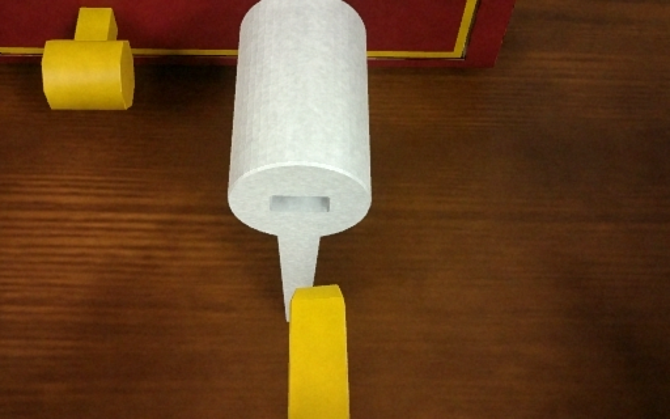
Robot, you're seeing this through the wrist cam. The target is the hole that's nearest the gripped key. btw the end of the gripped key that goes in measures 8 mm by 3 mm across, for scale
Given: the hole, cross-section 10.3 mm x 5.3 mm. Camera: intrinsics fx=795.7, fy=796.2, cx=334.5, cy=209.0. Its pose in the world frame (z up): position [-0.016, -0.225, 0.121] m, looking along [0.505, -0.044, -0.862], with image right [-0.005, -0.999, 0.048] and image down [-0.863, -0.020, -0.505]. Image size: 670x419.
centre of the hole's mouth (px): (299, 204)
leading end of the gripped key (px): (317, 287)
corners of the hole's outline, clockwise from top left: (269, 195), (330, 196), (329, 212), (269, 211)
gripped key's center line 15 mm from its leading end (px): (318, 377)
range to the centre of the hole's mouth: 13.6 cm
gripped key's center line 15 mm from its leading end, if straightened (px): (316, 384)
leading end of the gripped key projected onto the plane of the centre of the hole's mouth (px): (318, 181)
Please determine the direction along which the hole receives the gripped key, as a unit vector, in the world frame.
[1.00, 0.00, 0.00]
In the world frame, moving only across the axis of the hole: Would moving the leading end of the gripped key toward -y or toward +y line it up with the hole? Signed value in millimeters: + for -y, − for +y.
-2.9
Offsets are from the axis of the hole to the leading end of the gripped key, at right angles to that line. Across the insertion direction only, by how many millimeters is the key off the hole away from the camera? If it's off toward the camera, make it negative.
-7.3 mm
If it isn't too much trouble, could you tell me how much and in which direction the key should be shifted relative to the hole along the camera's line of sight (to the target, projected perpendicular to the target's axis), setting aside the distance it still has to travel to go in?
7.3 mm away from the camera
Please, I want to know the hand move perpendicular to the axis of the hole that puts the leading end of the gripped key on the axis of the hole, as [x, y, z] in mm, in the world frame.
[0.0, 2.9, -7.4]
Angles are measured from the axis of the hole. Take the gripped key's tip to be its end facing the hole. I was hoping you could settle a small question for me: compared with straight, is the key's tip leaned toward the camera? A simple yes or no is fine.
No
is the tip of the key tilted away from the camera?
yes
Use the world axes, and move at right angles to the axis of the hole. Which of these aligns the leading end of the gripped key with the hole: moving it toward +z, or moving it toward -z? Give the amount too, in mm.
7.4 mm -z
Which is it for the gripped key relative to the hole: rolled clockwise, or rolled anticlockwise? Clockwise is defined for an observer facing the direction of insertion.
anticlockwise
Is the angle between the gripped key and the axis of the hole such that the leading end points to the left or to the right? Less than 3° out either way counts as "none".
none
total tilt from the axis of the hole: 10°
